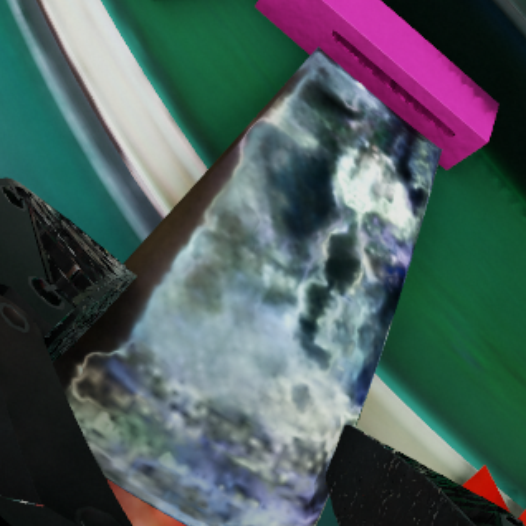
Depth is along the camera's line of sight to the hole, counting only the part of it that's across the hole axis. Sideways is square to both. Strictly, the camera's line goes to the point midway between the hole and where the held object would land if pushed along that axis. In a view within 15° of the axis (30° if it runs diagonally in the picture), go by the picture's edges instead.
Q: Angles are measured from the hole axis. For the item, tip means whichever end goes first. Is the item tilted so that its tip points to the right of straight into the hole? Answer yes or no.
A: no
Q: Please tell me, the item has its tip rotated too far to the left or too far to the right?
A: Too far to the left.
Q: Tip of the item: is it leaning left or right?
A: Left.
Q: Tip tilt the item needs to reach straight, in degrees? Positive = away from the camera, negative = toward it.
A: -9°
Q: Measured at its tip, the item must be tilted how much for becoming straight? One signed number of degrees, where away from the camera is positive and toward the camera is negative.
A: -9°
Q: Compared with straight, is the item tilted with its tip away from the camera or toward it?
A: It's tilted with its tip away from the camera.
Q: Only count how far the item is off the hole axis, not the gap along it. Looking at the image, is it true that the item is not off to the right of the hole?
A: Yes
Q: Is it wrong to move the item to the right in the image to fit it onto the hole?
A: No
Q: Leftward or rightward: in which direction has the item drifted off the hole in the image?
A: Leftward
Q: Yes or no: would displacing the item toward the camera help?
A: Yes
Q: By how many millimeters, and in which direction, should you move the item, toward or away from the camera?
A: 4.9 mm toward the camera
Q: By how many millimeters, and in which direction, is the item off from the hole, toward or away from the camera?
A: 4.9 mm away from the camera
